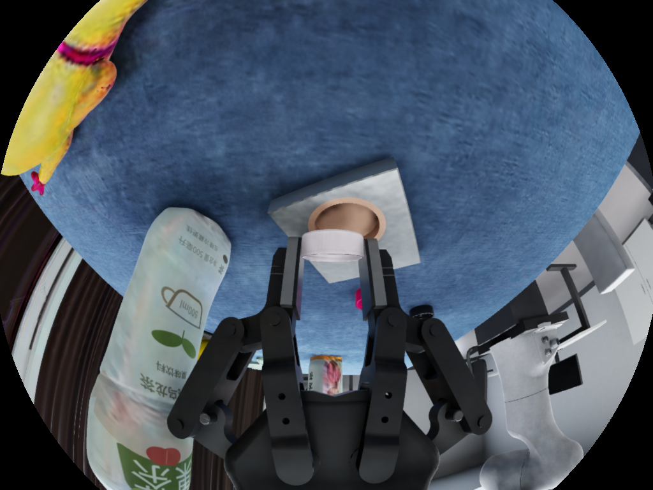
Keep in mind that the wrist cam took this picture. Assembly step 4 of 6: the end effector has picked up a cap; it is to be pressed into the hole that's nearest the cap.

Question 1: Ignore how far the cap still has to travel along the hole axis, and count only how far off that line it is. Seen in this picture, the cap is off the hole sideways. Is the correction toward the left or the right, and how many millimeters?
Toward the right, 7.9 mm
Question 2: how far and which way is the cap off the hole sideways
7.9 mm left
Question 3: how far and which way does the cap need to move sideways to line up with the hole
7.9 mm right
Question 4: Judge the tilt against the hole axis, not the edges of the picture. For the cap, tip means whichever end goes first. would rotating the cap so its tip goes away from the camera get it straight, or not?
yes
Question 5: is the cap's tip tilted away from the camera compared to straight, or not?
no
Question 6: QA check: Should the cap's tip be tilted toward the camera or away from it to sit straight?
The tip should be tilted 29° away from the camera.
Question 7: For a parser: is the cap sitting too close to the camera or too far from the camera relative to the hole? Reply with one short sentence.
It is too close to the camera.
